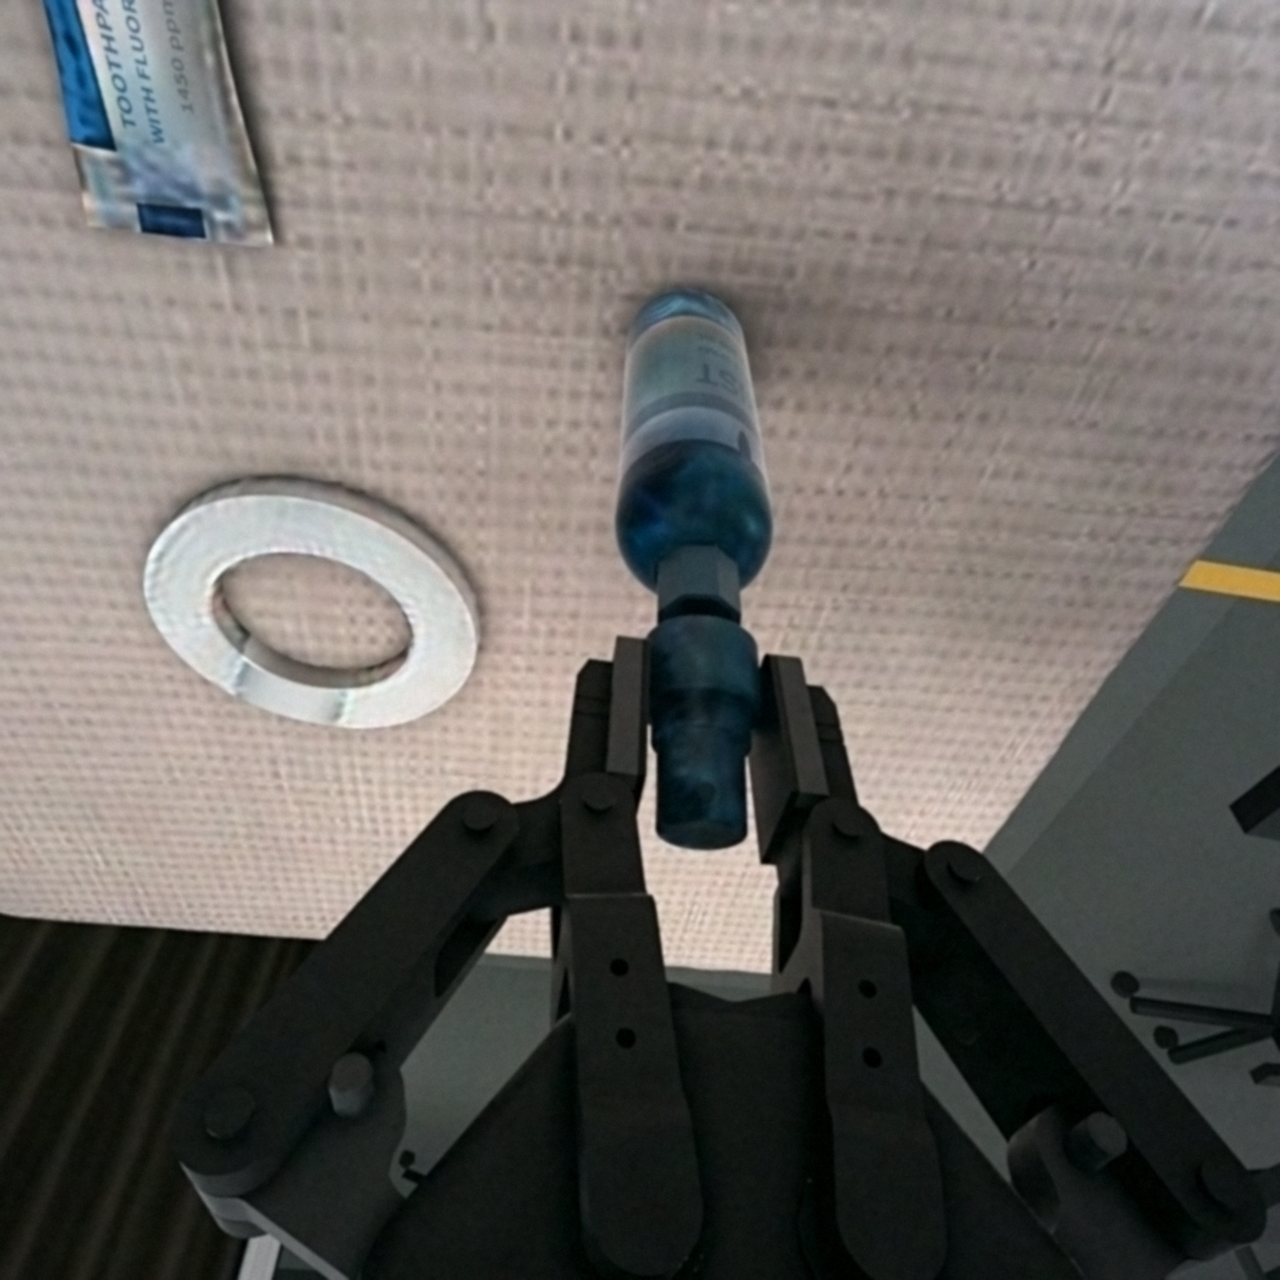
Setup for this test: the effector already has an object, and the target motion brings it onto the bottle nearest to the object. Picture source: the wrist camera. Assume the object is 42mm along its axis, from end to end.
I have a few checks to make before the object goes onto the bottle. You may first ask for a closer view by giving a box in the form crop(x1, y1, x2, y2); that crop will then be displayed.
crop(560, 470, 960, 870)
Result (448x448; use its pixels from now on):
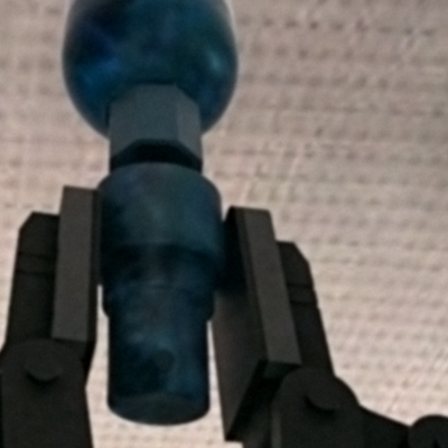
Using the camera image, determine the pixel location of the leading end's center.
(157, 197)
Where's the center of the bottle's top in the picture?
(155, 175)
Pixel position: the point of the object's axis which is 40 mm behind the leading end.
(152, 398)
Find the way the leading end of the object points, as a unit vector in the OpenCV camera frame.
[0.06, -0.83, 0.56]
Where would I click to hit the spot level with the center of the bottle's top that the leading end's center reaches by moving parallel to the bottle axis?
(157, 184)
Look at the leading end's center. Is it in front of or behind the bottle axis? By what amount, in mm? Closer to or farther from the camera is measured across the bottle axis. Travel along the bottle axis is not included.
Behind, 2.3 mm
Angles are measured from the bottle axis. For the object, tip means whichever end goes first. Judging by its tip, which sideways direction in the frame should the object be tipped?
Left
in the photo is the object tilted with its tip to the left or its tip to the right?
right
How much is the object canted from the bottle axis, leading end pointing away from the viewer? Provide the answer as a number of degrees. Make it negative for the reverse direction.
-12
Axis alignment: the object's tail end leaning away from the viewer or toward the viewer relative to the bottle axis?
Away
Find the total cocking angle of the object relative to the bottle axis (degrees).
13 deg
